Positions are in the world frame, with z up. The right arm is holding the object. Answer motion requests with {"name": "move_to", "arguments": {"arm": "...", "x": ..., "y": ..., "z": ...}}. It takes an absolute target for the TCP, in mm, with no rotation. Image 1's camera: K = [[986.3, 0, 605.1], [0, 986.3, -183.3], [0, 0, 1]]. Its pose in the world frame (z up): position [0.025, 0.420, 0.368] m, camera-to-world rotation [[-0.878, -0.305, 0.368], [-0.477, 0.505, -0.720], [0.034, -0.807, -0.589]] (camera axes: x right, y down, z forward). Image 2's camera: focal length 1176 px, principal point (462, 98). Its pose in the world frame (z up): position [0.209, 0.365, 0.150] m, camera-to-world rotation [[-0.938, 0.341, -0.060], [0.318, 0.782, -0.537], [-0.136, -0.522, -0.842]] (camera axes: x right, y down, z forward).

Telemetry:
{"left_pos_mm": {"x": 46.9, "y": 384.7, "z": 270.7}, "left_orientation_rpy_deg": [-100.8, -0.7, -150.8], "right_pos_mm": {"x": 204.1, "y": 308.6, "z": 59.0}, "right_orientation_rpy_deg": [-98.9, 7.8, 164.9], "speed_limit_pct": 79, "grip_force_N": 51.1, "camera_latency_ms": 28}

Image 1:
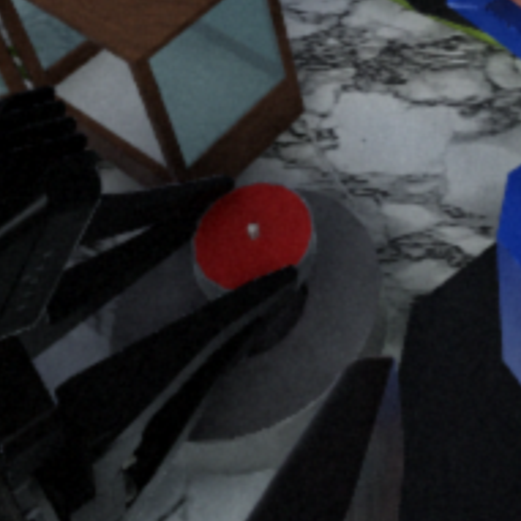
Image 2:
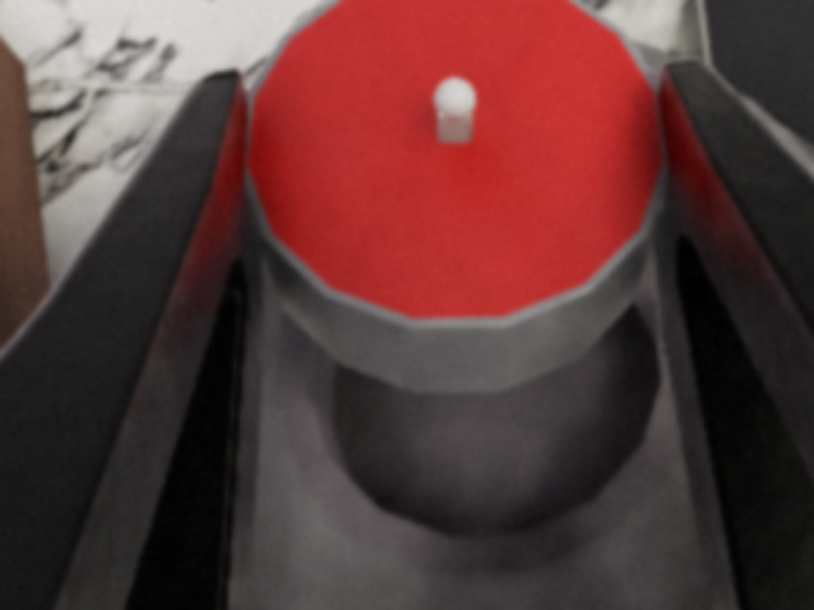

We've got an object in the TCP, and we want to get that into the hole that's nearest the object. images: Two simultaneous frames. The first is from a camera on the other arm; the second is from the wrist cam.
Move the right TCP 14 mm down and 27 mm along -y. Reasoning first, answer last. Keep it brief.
Now at {"x": 204.1, "y": 308.6, "z": 59.0}
Move by {"x": 0.0, "y": -27.0, "z": -14.0}
x: 204.1 + 0.0 = 204.1
y: 308.6 - 27.0 = 281.6
z: 59.0 - 14.0 = 45.0
Final answer: {"name": "move_to", "arguments": {"arm": "right", "x": 204.1, "y": 281.6, "z": 45.0}}
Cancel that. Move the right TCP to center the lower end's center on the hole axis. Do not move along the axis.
{"name": "move_to", "arguments": {"arm": "right", "x": 206.5, "y": 314.8, "z": 59.0}}
